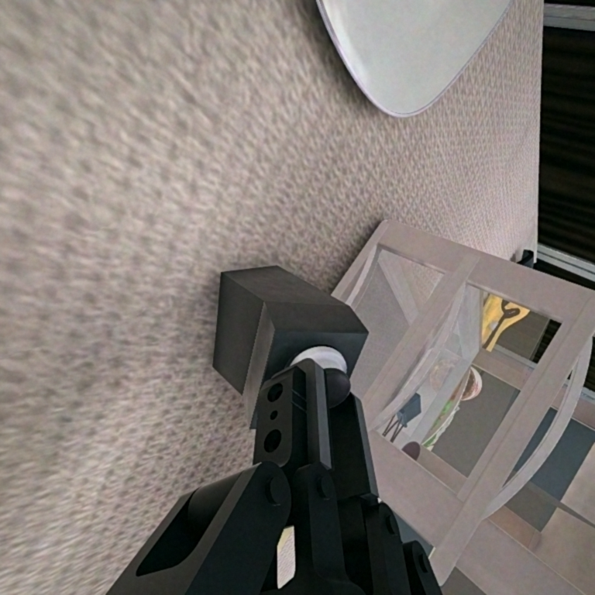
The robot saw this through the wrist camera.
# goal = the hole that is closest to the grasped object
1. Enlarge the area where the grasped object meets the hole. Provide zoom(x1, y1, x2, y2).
zoom(240, 290, 370, 420)
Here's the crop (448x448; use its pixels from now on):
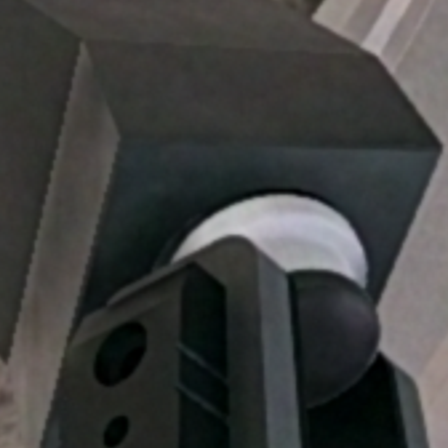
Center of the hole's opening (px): (251, 272)
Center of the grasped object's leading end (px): (261, 271)
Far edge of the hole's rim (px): (281, 335)
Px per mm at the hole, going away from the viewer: 5.7
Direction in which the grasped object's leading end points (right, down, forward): [-0.22, -0.49, 0.84]
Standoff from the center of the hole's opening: 4 mm
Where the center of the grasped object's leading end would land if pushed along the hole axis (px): (249, 246)
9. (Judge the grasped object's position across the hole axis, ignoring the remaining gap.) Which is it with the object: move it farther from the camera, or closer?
Move it farther from the camera, 4 mm.
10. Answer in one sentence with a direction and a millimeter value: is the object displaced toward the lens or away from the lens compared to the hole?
It is displaced 4 mm toward the lens.
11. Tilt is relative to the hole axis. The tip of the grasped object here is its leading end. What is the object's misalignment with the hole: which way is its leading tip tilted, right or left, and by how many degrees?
Right, 2 degrees
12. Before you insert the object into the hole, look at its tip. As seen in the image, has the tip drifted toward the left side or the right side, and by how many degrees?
The right side, 2 degrees
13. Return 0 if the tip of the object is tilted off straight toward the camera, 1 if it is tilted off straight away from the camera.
1
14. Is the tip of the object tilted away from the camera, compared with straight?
Yes
